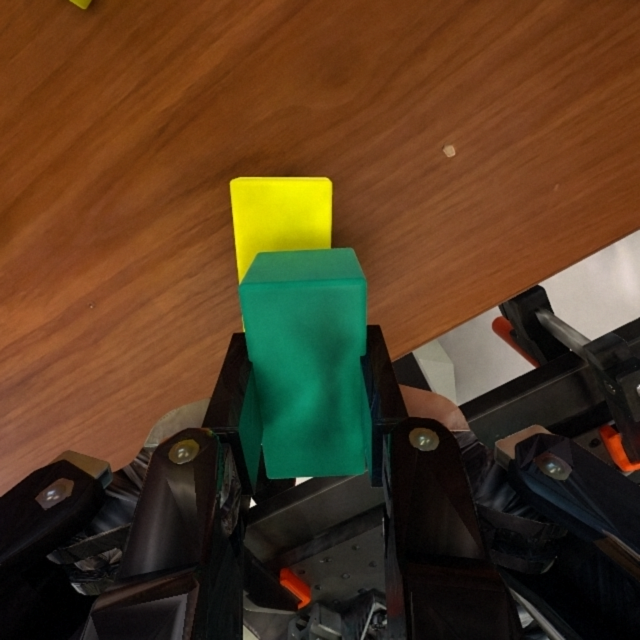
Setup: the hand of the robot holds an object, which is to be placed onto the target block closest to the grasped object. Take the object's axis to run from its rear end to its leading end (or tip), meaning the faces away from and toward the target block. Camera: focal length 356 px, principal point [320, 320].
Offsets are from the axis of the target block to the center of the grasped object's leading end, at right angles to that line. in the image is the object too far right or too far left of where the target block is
too far right

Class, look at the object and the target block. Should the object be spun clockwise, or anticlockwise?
clockwise

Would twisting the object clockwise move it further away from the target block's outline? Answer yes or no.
No

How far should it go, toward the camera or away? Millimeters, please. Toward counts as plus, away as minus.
+3.0 mm

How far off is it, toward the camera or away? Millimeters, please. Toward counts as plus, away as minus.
-3.0 mm
